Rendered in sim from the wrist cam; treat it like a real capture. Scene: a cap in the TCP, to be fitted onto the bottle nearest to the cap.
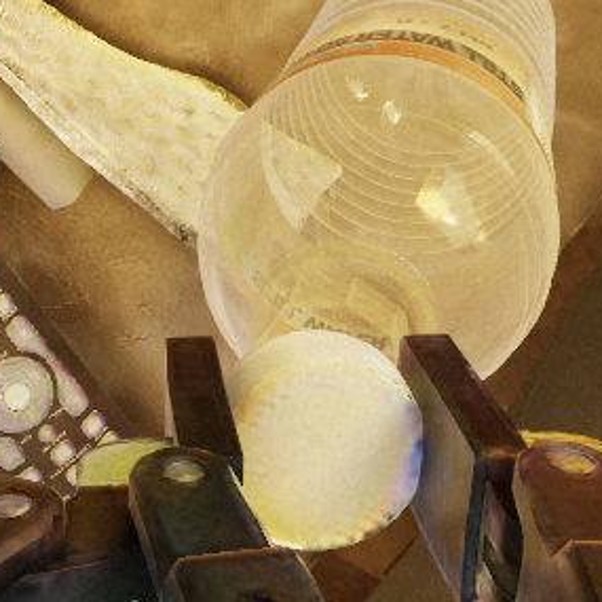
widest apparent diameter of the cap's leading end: 208 px
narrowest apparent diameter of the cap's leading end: 185 px
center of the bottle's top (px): [330, 364]
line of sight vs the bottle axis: 32°
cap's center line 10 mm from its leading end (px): [322, 458]
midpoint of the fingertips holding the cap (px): [304, 398]

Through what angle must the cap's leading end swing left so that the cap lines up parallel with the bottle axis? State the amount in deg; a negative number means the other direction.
-17

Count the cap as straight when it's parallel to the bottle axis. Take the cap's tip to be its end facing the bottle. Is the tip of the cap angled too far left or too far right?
Too far left
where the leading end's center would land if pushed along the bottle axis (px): [329, 365]
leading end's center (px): [309, 426]

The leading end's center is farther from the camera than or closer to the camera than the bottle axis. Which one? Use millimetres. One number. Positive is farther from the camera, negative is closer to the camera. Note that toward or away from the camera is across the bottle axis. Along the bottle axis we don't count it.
0.2
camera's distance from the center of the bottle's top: 18.8 cm

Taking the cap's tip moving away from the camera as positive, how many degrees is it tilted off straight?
13°
